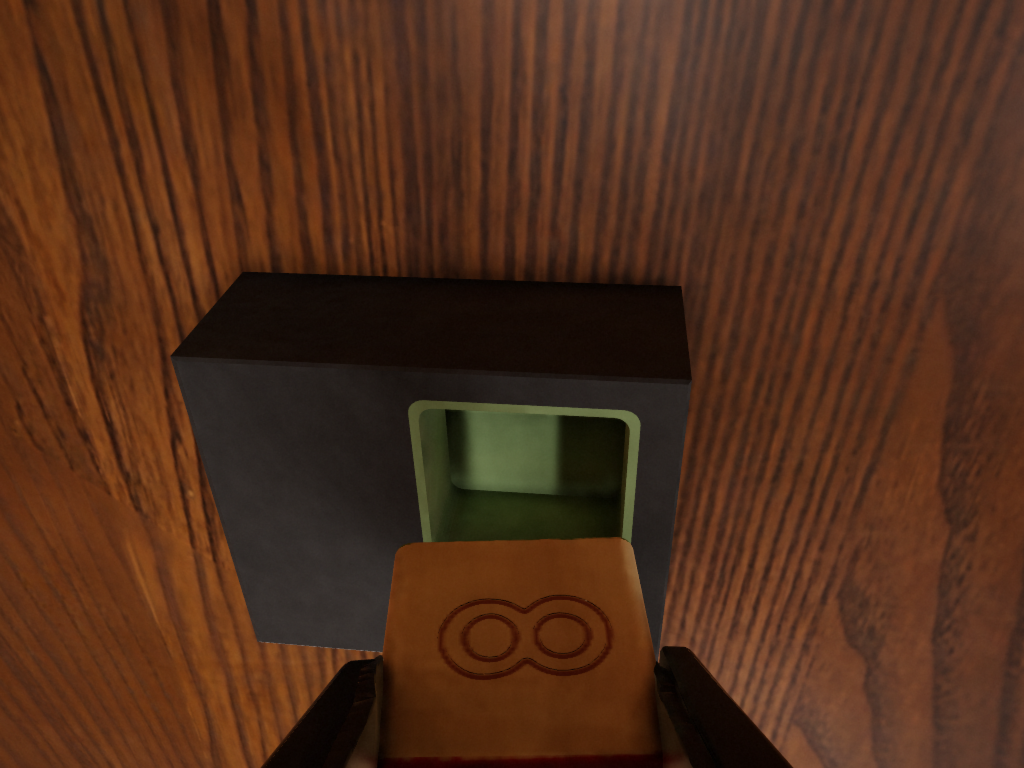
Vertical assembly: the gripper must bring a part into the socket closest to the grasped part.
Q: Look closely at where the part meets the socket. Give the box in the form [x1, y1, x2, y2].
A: [310, 208, 870, 768]
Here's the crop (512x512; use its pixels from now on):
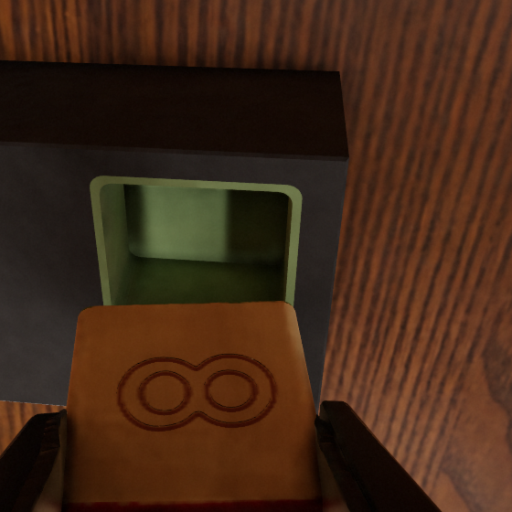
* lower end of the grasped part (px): (187, 374)
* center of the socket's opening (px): (195, 261)
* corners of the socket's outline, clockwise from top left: (97, 182), (293, 192), (283, 331), (112, 319)
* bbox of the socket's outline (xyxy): [97, 182, 293, 331]
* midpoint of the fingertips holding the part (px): (191, 450)
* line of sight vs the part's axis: 50 degrees
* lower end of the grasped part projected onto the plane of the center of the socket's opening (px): (204, 260)
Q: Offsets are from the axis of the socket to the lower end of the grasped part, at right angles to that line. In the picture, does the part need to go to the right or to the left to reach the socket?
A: It needs to go to the left.
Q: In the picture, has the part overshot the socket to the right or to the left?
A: It has overshot to the right.
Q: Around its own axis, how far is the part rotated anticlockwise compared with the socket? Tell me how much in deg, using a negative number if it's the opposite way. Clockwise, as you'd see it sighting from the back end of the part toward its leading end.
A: -1
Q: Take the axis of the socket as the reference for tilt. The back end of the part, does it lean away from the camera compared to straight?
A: No
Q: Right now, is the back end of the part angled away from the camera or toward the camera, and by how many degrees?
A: Toward the camera, 2 degrees
